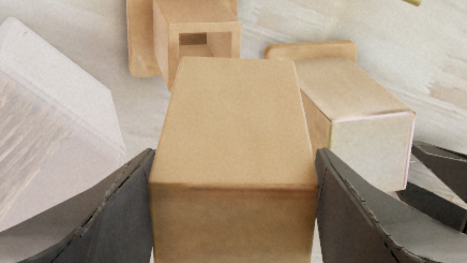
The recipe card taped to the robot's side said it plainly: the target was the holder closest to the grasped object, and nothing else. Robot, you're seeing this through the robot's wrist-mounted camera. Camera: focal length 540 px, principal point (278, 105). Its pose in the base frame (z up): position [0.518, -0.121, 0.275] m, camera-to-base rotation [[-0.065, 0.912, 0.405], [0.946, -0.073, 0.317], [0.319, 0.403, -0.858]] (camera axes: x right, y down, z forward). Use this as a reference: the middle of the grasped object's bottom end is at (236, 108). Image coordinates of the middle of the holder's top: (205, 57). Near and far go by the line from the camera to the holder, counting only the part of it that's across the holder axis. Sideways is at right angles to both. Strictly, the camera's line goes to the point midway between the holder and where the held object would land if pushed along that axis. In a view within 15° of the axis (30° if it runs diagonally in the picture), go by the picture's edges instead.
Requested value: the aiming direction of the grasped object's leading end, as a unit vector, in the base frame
[-0.07, 0.26, -0.96]
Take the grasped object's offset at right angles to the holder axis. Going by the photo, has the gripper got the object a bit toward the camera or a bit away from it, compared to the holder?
A bit away from the camera, 12.1 mm.
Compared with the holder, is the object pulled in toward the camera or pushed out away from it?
Pushed out
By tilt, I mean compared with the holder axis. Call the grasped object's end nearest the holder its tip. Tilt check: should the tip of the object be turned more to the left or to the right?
left
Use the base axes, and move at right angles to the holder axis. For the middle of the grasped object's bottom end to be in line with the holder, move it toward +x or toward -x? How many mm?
-x, 10.4 mm
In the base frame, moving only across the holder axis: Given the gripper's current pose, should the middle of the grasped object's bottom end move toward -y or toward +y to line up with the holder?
-y
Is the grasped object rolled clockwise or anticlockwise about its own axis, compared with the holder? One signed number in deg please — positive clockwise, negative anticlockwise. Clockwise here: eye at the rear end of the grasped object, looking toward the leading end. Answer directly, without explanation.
-1
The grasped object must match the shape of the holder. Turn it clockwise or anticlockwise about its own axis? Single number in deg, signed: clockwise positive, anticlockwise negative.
1
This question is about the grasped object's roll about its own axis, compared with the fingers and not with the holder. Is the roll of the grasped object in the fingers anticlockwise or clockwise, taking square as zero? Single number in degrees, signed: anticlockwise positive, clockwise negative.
-2
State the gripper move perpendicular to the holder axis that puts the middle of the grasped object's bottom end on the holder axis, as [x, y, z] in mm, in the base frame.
[-10.4, -6.2, 0.0]
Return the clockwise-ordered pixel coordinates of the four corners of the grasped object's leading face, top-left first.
(180, 55), (294, 59), (287, 154), (183, 153)
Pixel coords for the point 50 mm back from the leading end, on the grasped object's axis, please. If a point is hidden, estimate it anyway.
(235, 185)
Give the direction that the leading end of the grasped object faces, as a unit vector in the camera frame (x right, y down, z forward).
[-0.06, -0.47, 0.88]
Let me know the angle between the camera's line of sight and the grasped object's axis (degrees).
28°
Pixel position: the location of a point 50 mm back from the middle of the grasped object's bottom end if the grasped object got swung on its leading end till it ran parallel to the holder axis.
(277, 173)
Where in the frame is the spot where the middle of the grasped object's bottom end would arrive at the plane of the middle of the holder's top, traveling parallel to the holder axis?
(219, 79)
